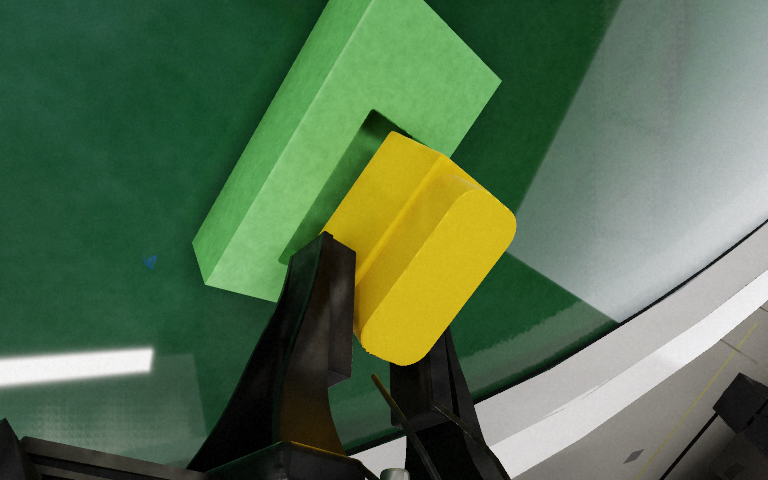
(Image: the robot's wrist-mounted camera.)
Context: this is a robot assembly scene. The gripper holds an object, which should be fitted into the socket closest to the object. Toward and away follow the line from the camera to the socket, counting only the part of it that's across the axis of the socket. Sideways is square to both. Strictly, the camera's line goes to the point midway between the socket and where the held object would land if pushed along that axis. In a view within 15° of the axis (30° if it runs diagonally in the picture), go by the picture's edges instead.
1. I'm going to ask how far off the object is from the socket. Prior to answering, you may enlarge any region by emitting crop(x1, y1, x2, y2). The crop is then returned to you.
crop(220, 30, 580, 390)
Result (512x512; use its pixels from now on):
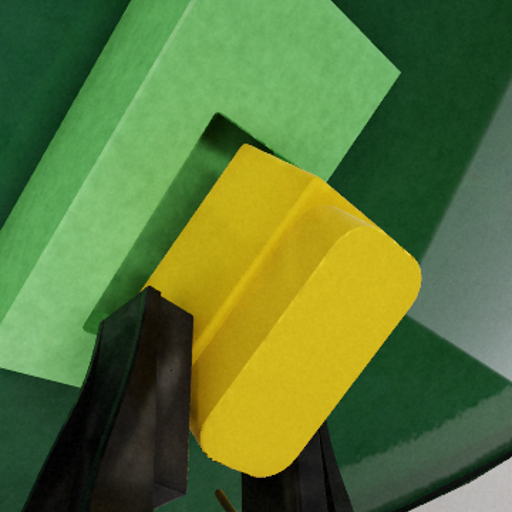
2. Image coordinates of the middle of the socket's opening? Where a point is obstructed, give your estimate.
[196, 249]
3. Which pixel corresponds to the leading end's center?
[218, 267]
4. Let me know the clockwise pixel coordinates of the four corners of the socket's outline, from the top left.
[217, 109], [306, 172], [180, 361], [80, 329]
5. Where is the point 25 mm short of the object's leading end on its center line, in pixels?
[255, 303]
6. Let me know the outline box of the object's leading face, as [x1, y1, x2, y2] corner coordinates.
[108, 141, 321, 378]
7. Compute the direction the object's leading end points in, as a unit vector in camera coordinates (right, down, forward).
[-0.39, -0.39, 0.83]
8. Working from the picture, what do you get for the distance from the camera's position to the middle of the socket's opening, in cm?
17.7 cm
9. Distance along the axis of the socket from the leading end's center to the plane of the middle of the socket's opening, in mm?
4.4 mm
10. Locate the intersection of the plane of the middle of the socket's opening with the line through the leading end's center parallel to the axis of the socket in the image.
[211, 260]
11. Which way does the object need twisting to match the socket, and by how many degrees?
Counterclockwise, 5°
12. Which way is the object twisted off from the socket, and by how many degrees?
Clockwise, 5°
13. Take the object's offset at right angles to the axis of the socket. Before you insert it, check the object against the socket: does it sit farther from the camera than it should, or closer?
Farther
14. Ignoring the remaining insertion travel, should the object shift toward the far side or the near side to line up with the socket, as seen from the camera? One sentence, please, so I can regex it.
It should shift toward the near side.
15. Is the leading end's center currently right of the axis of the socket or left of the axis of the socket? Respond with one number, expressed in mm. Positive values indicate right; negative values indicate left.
0.6
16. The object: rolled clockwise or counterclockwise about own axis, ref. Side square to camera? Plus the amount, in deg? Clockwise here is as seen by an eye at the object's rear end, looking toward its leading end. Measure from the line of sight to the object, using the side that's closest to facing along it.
10° counterclockwise
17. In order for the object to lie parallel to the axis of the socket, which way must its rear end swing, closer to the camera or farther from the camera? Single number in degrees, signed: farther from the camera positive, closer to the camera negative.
10
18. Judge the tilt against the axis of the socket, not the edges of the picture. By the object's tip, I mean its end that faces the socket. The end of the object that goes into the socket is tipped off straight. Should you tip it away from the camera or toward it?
toward
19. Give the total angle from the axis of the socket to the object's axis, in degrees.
10
